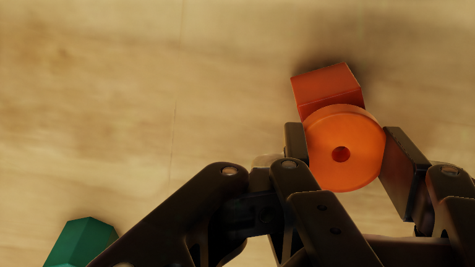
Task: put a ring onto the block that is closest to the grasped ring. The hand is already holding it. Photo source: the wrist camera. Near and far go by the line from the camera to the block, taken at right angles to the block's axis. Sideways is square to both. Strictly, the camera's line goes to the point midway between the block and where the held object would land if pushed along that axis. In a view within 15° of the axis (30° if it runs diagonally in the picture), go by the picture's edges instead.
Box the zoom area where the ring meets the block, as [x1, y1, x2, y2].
[270, 40, 430, 200]
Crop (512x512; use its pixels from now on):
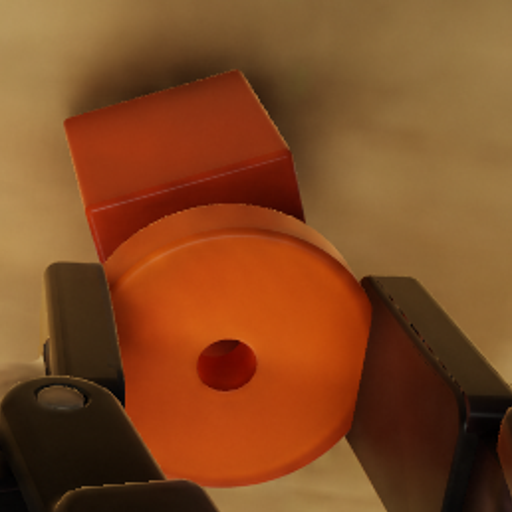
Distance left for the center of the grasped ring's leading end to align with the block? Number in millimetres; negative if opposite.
-1.8
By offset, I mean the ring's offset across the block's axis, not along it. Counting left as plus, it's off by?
1.8 mm
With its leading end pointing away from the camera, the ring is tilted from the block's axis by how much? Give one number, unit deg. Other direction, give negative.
6.5
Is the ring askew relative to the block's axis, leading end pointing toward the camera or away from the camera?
Away
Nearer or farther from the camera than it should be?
farther
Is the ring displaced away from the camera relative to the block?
Yes
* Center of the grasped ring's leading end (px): (217, 332)
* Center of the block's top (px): (212, 283)
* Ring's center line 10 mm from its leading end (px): (230, 366)
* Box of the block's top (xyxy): [83, 149, 334, 402]
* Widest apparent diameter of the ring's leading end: 286 px
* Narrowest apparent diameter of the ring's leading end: 247 px
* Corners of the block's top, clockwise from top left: (83, 211), (293, 149), (334, 351), (140, 402)
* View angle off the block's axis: 31.9 degrees
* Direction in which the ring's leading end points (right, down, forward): [0.07, -0.41, 0.91]
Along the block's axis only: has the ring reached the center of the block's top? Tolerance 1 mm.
No
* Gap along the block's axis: 9.3 mm
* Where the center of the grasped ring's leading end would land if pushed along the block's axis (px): (204, 297)
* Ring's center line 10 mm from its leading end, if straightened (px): (234, 373)
